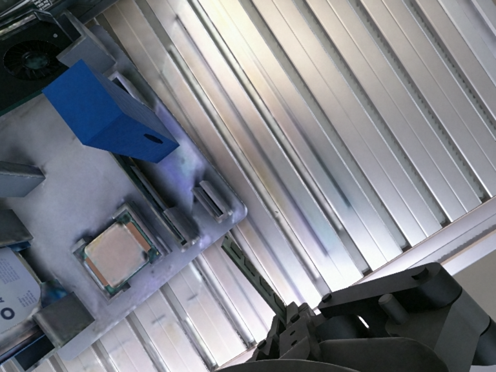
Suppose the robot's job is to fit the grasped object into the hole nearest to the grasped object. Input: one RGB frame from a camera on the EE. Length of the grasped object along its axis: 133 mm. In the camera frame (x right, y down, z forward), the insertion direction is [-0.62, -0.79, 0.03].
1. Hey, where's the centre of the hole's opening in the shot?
[154, 139]

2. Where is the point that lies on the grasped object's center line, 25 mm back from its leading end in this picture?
[250, 271]

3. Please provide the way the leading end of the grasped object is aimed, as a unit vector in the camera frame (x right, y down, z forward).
[-0.63, -0.78, -0.03]

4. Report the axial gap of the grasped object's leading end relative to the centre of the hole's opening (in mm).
82.5

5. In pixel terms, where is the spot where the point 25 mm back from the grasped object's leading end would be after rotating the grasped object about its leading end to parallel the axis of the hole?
[250, 272]

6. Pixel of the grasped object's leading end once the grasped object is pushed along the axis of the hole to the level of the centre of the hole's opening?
[141, 132]

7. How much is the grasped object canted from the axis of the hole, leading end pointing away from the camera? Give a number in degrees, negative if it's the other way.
-3

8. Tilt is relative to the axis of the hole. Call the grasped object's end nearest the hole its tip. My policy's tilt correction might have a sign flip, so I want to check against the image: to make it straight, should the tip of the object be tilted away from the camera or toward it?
The tip should be tilted away from the camera.

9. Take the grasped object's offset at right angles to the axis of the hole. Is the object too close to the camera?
Yes.

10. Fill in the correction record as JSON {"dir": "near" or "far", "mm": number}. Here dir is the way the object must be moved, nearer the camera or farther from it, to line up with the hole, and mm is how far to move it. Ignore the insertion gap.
{"dir": "far", "mm": 20.5}

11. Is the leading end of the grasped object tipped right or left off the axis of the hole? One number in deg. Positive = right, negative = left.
-1

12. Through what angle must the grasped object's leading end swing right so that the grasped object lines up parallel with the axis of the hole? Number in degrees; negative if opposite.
1
